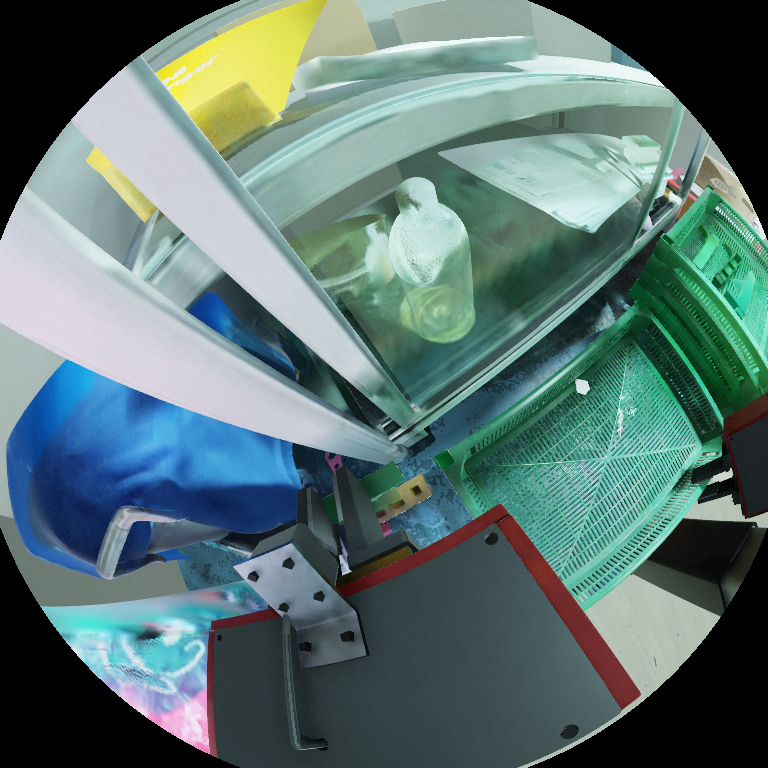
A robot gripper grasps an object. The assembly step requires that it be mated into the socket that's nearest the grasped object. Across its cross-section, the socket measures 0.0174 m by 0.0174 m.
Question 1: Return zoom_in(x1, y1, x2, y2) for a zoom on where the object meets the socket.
zoom_in(350, 440, 450, 540)
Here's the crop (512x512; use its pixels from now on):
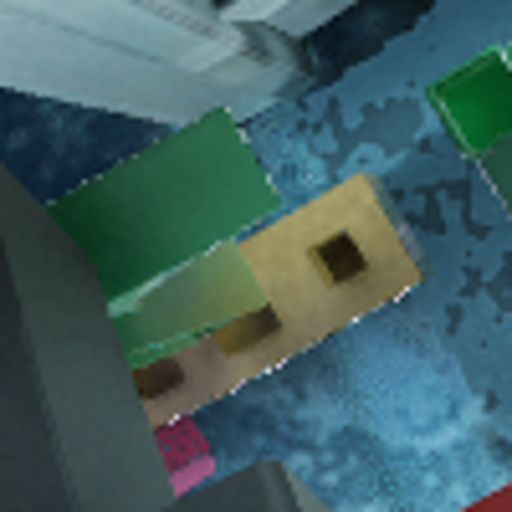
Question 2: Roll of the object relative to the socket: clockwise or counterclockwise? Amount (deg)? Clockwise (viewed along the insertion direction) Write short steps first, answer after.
Across its leading end, its midline runs from [205, 255] to [238, 313]
Matched to the socket, that would run from [205, 255] to [238, 313]
So it's rolled about 0°
So: 0°
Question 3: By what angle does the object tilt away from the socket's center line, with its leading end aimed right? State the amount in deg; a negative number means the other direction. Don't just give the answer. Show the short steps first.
Leading end at [221, 284]
50 mm back along its center line: [182, 293]
If it were straight, that would be at [163, 295]
The difference has a component of 19.1 px right
At about 4.51 px/mm, that's 19.1 / 4.51 = 4.2 mm
Its tail end leans asin(4.2 / 50) = 5° that way, so its leading end points left
So: -5
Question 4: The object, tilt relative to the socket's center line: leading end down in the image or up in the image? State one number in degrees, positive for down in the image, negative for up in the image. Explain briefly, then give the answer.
Leading end at [221, 284]
50 mm back along its center line: [182, 293]
If it were straight, that would be at [163, 295]
The difference has a component of 2.3 px up in the image
At about 4.57 px/mm, that's 2.3 / 4.57 = 0.5 mm
Its tail end leans asin(0.5 / 50) = 1° that way, so its leading end points down in the image
So: 1
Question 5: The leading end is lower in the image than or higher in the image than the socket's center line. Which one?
higher
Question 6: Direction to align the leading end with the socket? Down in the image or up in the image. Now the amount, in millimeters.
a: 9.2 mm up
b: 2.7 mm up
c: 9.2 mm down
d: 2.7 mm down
c
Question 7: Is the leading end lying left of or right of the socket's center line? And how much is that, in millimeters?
1.3 mm right
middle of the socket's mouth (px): [239, 314]
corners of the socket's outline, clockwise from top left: [195, 302], [251, 270], [283, 327], [227, 358]
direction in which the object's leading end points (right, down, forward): [0.20, 0.34, 0.92]
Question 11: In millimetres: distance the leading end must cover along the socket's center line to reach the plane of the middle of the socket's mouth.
Unclear when looking along the axis: roughly 6 to 45 mm. A look from the side would help.
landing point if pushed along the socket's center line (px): [243, 280]
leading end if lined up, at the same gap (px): [216, 321]
